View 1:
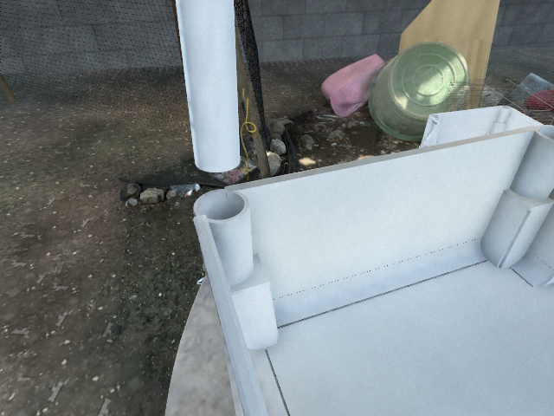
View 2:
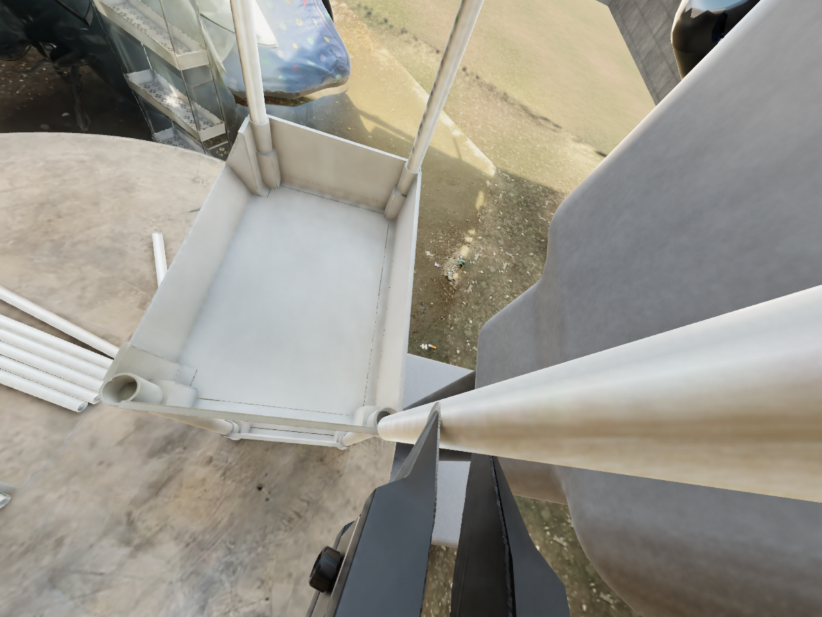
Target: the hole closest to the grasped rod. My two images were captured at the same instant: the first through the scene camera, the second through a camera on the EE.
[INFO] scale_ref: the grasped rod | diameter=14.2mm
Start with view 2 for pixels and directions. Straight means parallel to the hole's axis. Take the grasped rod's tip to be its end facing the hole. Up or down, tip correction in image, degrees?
Down 4.0°
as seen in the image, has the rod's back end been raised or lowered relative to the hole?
it's been lowered.
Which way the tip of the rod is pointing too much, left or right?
It points too much to the right.
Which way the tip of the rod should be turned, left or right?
It should be turned to the left.
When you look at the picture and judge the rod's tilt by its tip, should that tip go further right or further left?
The tip should go further left.
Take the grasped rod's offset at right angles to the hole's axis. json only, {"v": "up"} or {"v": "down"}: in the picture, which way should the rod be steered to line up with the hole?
{"v": "up"}
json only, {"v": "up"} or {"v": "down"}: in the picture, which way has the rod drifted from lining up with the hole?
{"v": "down"}
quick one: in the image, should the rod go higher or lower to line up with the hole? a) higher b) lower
a
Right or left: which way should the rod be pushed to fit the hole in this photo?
It should be pushed to the right.
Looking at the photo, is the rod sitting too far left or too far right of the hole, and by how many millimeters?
Too far left, 2 mm
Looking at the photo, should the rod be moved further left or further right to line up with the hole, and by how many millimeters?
Further right, 2 mm
